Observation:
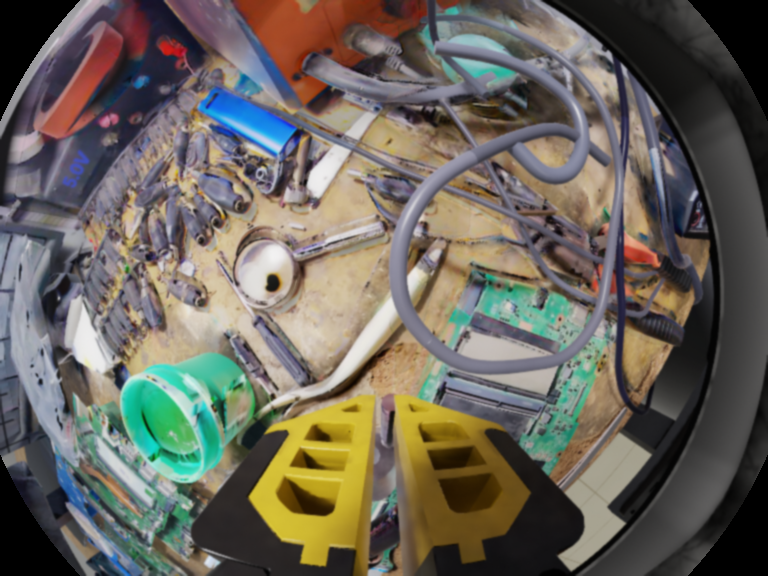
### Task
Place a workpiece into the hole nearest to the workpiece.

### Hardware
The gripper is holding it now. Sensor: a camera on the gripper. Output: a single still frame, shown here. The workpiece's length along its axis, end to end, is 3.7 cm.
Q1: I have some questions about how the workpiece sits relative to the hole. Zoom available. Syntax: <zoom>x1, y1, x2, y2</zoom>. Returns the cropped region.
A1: <zoom>320, 380, 450, 510</zoom>
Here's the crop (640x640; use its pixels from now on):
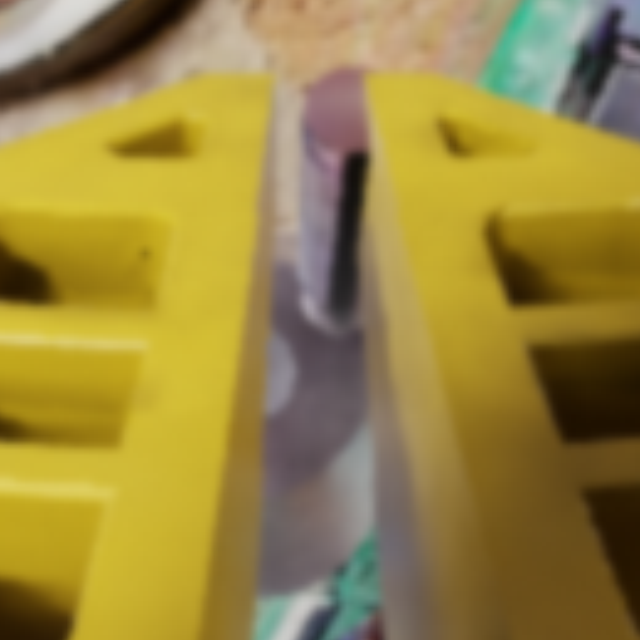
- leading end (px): x=336, y=325
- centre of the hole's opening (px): x=225, y=373
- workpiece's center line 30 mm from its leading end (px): x=351, y=159
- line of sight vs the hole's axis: 26°
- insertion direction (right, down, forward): [0.04, 0.85, 0.52]
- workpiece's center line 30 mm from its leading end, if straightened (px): x=322, y=131
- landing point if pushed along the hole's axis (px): x=338, y=345
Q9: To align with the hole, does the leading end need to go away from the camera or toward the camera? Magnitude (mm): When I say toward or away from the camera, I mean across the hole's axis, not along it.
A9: toward, 1.3 mm
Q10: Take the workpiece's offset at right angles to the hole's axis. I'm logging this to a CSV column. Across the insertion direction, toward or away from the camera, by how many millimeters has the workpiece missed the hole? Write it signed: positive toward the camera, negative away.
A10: -1.3
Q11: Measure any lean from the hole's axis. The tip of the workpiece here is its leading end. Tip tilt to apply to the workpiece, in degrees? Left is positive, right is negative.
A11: -3°
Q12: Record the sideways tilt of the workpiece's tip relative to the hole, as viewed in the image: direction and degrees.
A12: Left, 3°
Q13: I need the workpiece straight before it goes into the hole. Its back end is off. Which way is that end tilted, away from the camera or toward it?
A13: Toward the camera.
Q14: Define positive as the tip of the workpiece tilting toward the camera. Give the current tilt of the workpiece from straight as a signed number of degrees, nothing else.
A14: -5
